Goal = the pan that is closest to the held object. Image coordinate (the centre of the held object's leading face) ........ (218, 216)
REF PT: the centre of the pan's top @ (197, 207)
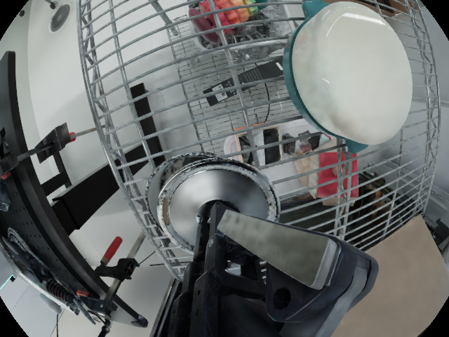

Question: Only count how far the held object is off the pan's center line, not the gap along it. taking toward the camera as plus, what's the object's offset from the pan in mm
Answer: +5 mm

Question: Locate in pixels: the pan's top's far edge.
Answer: (194, 246)

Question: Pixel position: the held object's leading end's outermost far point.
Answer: (212, 251)

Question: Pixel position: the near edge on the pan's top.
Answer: (202, 153)

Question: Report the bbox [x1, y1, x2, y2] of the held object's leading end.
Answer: [166, 165, 271, 251]

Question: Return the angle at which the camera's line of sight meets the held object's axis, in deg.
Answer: 35.7°

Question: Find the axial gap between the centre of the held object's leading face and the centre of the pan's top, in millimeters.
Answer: 15 mm

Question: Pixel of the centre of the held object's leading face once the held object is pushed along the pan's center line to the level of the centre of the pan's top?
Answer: (218, 206)

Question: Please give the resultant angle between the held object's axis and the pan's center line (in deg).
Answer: 0.7°

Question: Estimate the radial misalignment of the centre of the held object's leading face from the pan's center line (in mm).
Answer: 19 mm
